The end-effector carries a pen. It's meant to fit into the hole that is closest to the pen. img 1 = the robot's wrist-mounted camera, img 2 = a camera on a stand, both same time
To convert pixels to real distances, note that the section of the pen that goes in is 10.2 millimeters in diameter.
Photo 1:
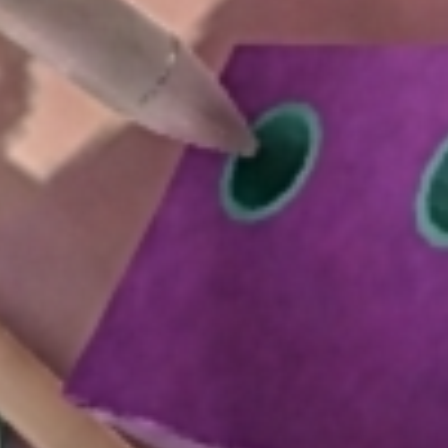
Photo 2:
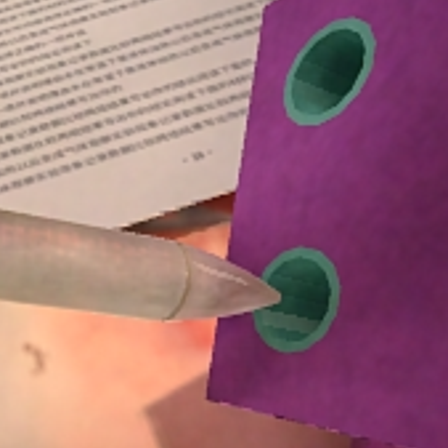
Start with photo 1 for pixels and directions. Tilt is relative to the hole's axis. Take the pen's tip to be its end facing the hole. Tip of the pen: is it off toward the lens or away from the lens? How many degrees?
Toward the lens, 4°

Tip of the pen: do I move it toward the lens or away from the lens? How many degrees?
Away from the lens, 4°

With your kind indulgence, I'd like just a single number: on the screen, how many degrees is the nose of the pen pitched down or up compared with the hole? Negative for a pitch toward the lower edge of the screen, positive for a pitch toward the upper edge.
-2°

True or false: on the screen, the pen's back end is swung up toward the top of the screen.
True
